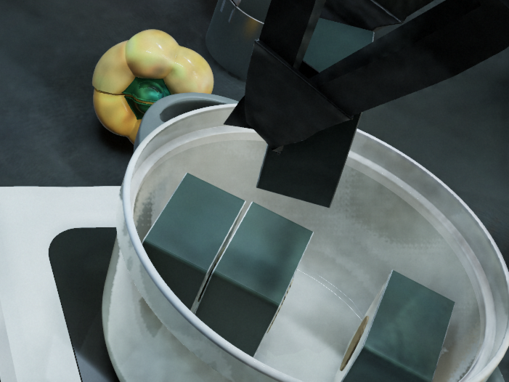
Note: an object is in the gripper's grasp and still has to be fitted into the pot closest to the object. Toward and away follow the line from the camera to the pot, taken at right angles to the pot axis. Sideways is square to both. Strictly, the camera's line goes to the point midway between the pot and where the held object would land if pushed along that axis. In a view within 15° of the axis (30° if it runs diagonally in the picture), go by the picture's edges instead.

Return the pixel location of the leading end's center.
[299, 160]

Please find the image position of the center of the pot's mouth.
[319, 233]

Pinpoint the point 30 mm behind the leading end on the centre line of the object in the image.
[327, 71]

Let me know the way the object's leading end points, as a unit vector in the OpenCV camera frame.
[-0.16, 0.82, 0.55]

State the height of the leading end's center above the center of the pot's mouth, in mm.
18.8 mm

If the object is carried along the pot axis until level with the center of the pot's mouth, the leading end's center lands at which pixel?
[278, 208]

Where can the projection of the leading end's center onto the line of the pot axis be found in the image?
[343, 185]

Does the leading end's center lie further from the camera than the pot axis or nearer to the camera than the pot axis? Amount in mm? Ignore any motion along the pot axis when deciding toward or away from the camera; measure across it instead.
Further, 1.9 mm

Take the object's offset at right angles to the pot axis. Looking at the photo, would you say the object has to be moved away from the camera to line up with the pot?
No

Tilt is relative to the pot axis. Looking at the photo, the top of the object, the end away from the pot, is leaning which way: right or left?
left

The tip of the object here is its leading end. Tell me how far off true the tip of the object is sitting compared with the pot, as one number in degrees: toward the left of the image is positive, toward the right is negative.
-6°

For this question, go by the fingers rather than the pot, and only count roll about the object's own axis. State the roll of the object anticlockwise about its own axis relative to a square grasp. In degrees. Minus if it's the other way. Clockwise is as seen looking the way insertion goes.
13

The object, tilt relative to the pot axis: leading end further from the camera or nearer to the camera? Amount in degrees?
Nearer, 1 degree
